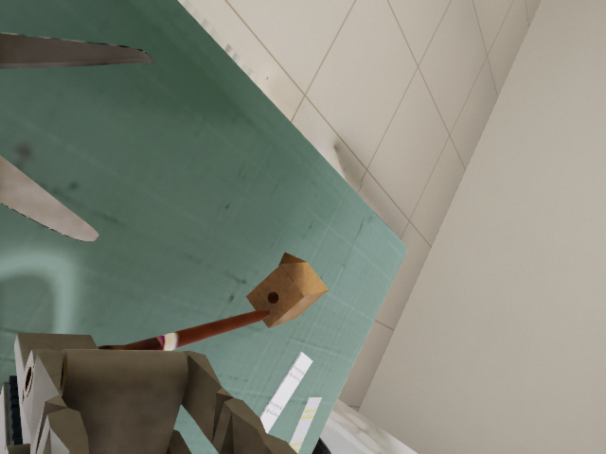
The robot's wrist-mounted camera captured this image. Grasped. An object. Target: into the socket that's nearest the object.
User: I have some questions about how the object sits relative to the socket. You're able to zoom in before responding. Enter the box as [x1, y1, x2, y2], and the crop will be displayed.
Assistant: [210, 260, 310, 360]
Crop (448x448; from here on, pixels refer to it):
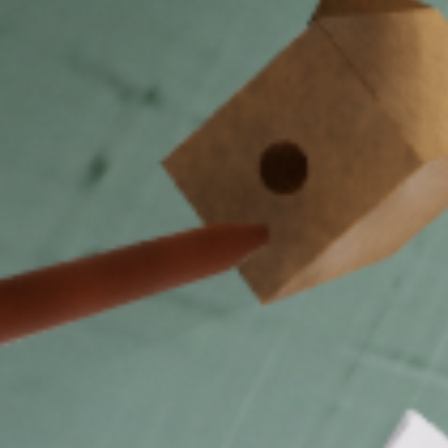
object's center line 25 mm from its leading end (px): (170, 263)
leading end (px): (259, 235)
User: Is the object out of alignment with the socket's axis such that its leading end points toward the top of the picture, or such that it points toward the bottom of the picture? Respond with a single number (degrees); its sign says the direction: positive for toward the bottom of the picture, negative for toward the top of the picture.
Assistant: 0
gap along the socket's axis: 6.4 mm
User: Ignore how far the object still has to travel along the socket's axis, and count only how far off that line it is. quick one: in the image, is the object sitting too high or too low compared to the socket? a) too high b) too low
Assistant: b
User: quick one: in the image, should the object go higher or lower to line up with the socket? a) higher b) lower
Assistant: a
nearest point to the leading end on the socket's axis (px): (263, 173)
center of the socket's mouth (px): (283, 168)
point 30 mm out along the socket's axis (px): (179, 193)
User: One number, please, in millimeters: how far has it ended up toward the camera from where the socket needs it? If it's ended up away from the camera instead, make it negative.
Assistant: -3.0 mm
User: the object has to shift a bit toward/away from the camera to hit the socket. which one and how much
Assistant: toward, 3.0 mm
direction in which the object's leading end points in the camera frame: [0.36, 0.05, 0.93]
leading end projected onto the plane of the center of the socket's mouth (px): (279, 229)
